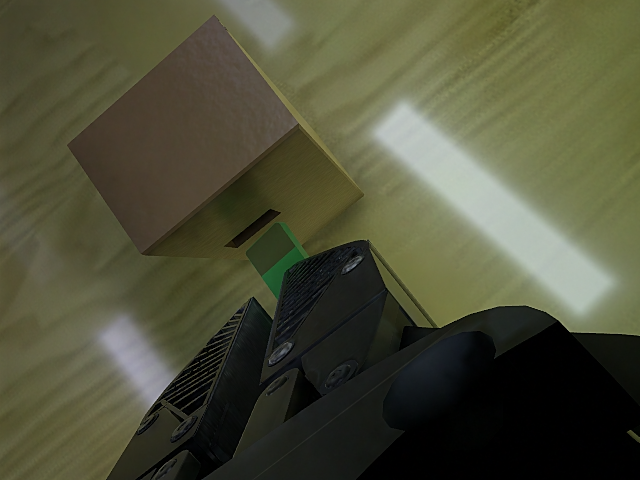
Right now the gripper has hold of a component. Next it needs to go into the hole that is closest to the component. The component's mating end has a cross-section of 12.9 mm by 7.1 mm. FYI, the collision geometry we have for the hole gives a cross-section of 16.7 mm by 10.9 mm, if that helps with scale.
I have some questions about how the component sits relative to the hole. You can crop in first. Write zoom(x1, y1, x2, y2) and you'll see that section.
zoom(180, 170, 310, 300)
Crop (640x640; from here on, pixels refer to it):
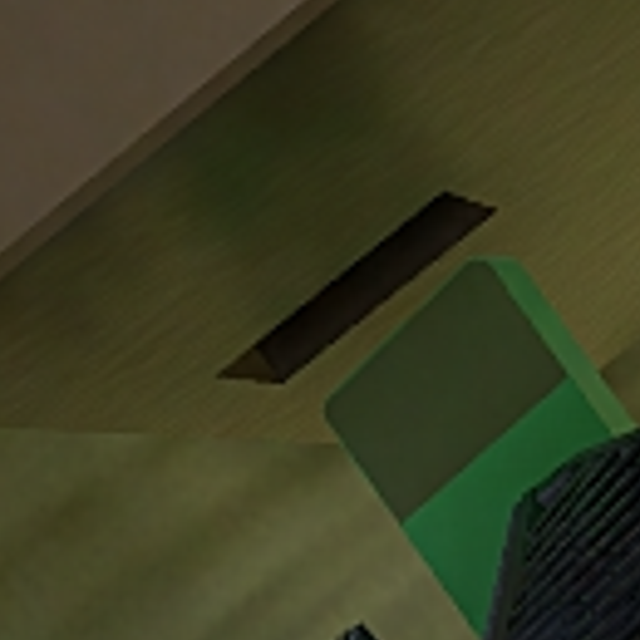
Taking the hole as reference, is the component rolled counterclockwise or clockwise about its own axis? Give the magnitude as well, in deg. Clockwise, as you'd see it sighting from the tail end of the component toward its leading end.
0.9 deg counterclockwise
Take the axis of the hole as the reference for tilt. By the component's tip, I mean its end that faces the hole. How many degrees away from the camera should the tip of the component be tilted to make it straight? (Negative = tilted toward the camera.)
6.3°
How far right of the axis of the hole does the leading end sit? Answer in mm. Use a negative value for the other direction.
+1.7
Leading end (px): [411, 312]
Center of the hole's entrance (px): [360, 291]
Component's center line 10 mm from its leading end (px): [514, 455]
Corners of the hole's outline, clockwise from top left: [213, 377], [444, 190], [498, 210], [282, 384]
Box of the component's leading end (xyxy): [310, 248, 510, 377]
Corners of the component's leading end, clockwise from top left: [310, 377], [481, 249], [510, 248], [346, 371]
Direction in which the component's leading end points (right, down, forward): [-0.58, -0.81, 0.06]
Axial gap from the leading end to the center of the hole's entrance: 2.8 mm
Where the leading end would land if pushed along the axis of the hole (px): [383, 272]
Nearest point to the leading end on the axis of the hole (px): [388, 330]
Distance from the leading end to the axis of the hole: 1.7 mm
